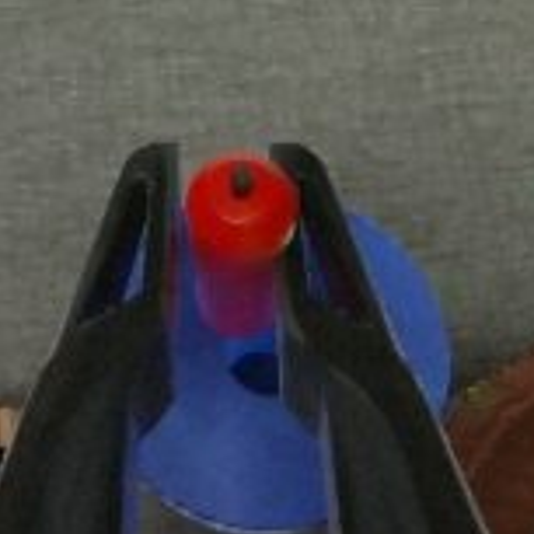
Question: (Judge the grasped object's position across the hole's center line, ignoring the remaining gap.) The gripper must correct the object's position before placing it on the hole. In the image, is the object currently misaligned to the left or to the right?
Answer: To the left
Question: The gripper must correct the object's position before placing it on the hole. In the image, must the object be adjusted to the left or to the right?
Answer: To the right
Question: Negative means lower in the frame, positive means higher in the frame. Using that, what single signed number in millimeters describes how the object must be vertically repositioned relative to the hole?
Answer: -6 mm
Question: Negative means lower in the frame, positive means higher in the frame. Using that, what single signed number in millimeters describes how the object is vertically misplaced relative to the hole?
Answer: +6 mm
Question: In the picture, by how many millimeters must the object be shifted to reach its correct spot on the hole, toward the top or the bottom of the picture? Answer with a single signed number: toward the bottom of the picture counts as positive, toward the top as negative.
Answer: +6 mm
